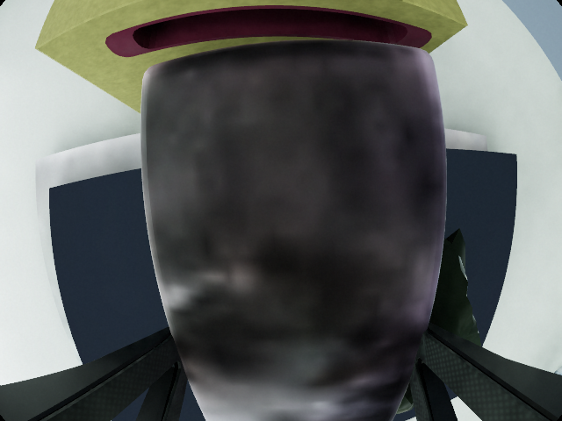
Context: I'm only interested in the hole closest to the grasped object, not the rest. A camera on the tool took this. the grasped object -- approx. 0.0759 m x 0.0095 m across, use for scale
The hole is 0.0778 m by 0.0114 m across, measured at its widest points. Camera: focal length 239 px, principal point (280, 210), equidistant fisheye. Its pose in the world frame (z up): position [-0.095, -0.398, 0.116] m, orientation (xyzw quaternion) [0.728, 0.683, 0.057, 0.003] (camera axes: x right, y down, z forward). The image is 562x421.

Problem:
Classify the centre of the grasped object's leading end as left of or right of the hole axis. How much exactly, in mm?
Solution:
right, 2.1 mm
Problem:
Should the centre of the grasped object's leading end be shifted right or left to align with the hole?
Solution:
left
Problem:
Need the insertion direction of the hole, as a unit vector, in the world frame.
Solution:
[-1.00, 0.00, 0.00]
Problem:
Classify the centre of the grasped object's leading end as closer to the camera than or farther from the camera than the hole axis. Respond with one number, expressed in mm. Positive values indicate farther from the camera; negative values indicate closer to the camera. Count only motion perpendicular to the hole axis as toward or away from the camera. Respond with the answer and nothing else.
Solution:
-1.8
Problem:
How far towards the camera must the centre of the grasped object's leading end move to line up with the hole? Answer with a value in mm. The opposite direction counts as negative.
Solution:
-1.8
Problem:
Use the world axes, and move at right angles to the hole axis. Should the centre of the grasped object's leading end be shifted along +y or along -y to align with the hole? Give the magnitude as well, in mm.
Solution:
-y, 1.8 mm
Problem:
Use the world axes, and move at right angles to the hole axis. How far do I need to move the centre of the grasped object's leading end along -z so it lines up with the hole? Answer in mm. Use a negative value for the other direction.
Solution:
2.0
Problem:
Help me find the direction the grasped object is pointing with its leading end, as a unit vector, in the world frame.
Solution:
[-1.00, 0.00, 0.06]
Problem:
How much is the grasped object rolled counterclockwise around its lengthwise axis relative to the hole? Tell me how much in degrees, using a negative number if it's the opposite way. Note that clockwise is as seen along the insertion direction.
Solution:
9
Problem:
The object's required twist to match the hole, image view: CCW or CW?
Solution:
CW
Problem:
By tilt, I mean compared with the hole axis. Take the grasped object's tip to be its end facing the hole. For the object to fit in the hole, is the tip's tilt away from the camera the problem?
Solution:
No
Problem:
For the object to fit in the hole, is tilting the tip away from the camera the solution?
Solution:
Yes
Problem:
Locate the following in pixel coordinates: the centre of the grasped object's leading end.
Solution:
(284, 44)
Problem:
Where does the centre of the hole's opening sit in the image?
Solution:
(274, 22)
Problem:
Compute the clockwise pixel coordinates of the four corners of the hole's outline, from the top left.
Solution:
(127, 31), (412, 28), (394, 46), (143, 51)
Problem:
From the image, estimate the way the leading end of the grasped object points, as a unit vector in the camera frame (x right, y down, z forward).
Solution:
[-0.05, -0.99, -0.15]
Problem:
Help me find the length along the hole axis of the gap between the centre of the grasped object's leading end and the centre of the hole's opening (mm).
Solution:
9.4 mm
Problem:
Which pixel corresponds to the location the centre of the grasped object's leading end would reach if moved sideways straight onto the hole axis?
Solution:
(276, 48)
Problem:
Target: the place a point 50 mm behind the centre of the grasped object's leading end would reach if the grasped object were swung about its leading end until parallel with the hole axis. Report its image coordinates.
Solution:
(298, 253)
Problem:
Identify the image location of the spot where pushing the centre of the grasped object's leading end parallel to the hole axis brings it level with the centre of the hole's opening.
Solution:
(282, 17)
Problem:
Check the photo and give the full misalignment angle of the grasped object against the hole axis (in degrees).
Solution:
4 degrees
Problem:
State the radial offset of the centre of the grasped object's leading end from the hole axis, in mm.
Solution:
2.8 mm
